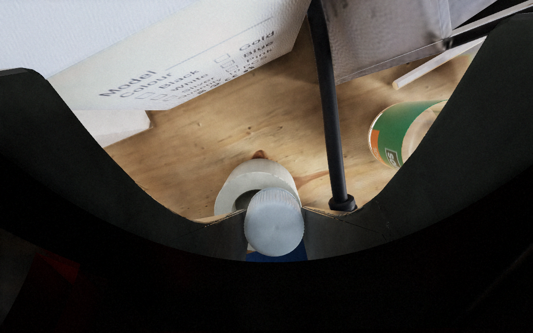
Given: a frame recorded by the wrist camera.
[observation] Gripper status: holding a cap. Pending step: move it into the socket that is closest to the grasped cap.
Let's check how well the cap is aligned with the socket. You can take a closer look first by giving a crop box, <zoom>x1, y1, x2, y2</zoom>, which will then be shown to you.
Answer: <zoom>210, 120, 370, 280</zoom>
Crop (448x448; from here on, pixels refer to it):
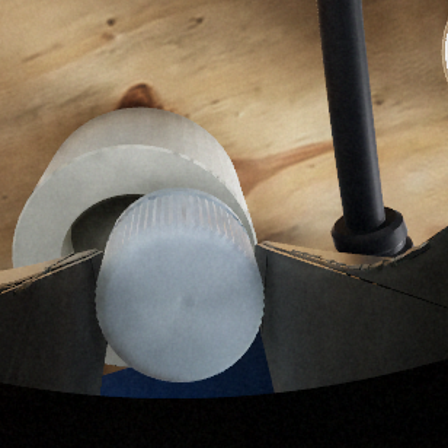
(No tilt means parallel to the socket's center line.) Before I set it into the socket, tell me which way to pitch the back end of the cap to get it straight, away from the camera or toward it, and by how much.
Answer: Away from the camera by 5°
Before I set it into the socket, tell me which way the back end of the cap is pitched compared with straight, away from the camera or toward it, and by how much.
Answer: Toward the camera by 5°
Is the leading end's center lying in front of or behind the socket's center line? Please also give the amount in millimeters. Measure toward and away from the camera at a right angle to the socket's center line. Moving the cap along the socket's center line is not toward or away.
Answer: 3.5 mm in front
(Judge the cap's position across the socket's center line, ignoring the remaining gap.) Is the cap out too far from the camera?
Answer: No
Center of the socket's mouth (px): x=134, y=263
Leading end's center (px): x=178, y=257
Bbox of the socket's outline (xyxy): [60, 193, 209, 329]
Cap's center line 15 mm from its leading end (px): x=179, y=287
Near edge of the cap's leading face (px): x=182, y=187
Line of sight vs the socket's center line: 29°
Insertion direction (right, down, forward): [0.02, -0.27, 0.96]
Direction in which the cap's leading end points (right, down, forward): [0.03, -0.18, 0.98]
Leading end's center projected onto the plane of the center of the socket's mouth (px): x=178, y=251
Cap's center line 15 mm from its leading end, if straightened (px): x=179, y=294
